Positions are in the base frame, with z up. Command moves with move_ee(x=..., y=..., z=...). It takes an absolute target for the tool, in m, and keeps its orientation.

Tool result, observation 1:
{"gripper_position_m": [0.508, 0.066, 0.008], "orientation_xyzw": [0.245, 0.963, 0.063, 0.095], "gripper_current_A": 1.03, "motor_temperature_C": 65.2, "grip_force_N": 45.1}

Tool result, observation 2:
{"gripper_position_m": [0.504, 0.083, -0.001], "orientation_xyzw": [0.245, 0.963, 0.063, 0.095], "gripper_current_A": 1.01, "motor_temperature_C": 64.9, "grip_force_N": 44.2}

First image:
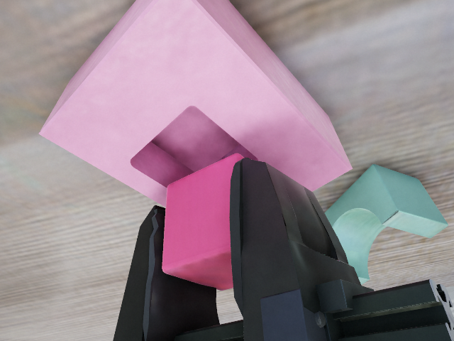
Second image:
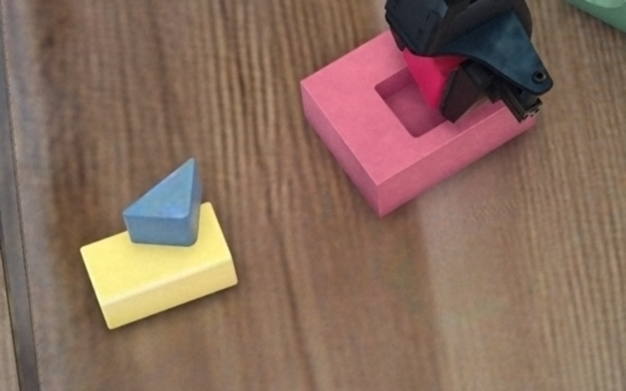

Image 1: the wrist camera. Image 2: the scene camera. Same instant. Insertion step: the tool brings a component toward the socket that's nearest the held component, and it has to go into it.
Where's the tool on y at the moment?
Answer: 0.083
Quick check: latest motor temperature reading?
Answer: 64.9 C
